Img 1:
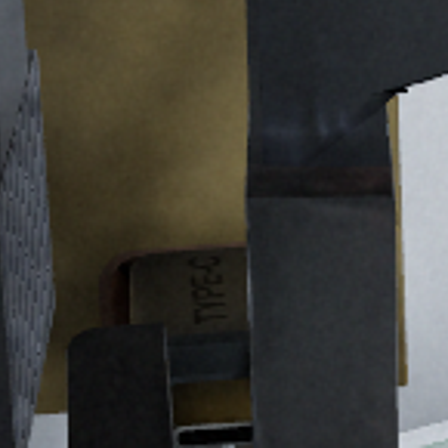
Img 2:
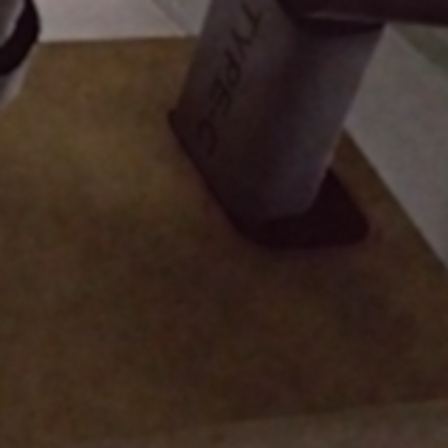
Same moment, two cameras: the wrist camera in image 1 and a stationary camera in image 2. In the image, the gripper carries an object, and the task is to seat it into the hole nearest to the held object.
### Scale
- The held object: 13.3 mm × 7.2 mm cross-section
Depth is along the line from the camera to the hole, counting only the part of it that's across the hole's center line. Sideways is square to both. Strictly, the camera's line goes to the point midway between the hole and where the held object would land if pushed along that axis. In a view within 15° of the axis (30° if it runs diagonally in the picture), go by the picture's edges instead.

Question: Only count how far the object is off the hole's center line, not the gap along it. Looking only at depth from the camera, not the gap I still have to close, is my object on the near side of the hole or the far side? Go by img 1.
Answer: It's on the near side.
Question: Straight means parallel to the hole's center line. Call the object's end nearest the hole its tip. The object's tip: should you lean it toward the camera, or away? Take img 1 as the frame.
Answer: toward
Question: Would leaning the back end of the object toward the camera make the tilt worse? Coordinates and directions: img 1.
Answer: Yes
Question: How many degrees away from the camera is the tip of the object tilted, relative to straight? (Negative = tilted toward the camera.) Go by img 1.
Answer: 5.0°
